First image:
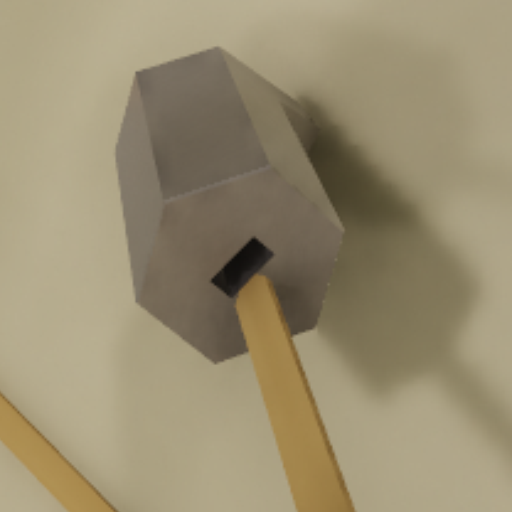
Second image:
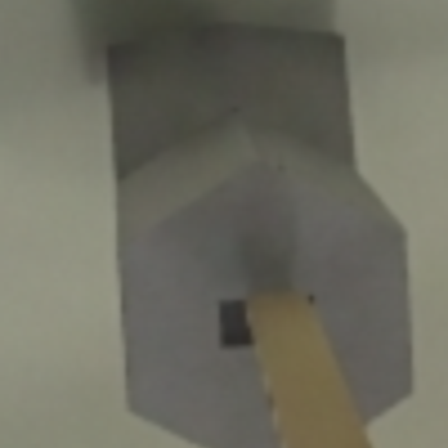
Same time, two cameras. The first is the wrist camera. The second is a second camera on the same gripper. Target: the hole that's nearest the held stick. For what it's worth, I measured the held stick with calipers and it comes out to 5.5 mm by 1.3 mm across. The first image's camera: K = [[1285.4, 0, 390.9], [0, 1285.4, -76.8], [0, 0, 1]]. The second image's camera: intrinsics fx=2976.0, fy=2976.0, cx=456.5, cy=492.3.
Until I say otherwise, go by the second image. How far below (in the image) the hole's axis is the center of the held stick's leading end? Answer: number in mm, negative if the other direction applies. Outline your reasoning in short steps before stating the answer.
Leading end at [275, 300], hole at [267, 321]
Gap along the axis ≈ 1.4 mm
Pushed straight in, it lands at [274, 298]
Its miss has a component of 23.3 px up in the image
Scale that way ≈ 11.2 px/mm
Offset = 23.3 / 11.2 = 2.1 mm
Answer: -2.1
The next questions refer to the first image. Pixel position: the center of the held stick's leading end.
[250, 285]
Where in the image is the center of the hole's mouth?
[242, 267]
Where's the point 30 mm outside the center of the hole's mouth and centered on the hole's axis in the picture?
[281, 390]
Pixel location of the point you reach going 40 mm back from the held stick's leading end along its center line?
[310, 463]
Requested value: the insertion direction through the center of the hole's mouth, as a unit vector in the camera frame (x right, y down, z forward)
[-0.26, -0.21, 0.94]
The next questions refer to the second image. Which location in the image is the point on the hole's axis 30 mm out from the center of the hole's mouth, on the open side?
[287, 378]
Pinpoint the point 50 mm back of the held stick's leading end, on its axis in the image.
[310, 401]
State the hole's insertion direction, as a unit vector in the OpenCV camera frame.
[-0.11, -0.20, 0.97]
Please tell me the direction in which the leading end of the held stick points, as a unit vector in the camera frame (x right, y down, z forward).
[-0.11, -0.21, 0.97]
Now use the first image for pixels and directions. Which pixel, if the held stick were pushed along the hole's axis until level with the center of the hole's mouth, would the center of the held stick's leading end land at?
[249, 280]
